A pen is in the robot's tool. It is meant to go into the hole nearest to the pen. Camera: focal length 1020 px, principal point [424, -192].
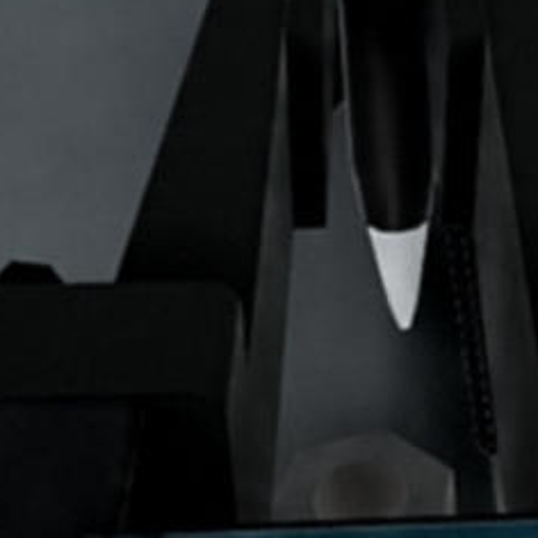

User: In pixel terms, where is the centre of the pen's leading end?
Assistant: [404, 325]
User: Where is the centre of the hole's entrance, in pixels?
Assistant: [360, 496]
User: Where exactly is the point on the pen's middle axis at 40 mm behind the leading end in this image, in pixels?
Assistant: [384, 24]
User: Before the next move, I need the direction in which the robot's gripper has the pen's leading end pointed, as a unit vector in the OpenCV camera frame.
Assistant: [0.06, 0.99, 0.12]
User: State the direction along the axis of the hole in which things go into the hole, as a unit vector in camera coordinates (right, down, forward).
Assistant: [0.05, 0.99, 0.12]
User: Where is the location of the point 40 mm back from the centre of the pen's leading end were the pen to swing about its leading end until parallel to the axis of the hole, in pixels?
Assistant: [387, 23]
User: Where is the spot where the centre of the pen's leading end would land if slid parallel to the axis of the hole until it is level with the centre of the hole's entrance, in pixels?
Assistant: [411, 449]
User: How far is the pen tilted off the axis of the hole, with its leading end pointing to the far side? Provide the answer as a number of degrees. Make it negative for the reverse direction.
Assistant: +0.4
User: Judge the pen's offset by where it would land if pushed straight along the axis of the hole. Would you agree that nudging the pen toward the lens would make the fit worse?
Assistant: No
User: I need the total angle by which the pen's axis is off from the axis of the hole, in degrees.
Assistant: 0.7°
